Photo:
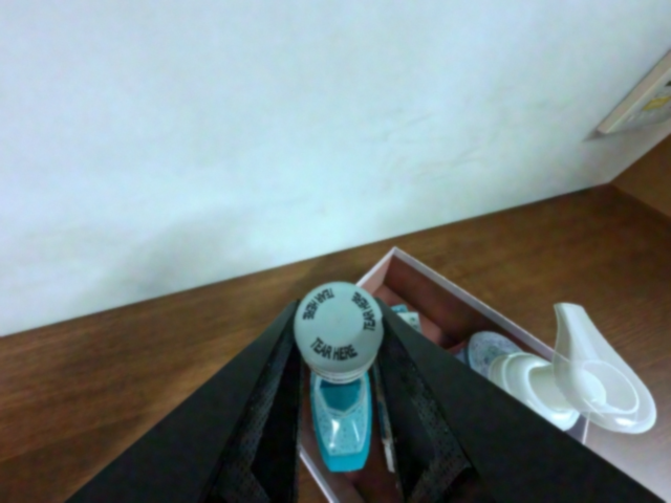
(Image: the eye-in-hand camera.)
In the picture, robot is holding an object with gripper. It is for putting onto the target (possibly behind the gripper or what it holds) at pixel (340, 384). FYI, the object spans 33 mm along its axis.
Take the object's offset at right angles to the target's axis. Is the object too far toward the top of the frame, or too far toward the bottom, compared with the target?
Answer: Too far toward the top
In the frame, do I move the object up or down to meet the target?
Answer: down
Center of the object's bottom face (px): [339, 343]
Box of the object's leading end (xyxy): [305, 310, 373, 383]
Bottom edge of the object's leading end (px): [339, 383]
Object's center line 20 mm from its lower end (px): [338, 330]
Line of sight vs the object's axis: 13°
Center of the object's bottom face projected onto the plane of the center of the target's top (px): [339, 352]
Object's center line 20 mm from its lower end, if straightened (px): [339, 332]
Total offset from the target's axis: 14.7 mm
